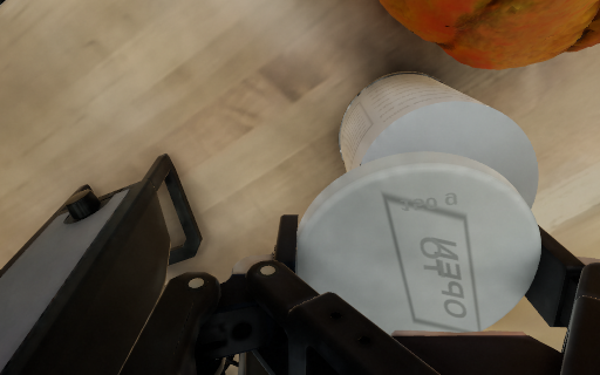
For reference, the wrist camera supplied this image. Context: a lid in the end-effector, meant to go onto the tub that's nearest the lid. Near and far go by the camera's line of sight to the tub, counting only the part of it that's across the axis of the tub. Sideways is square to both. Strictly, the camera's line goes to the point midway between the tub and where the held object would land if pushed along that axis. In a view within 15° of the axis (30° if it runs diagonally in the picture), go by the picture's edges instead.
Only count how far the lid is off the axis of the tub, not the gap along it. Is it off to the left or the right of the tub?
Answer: left
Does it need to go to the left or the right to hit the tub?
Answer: right
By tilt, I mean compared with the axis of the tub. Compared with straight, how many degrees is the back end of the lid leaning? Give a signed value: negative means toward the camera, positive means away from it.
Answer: +8°
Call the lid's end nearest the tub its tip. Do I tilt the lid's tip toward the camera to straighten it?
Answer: No.
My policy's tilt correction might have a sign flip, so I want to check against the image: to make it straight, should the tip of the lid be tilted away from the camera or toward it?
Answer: The tip should be tilted away from the camera.
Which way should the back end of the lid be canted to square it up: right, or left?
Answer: It should be canted right.
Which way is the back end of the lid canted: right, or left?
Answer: It's canted left.
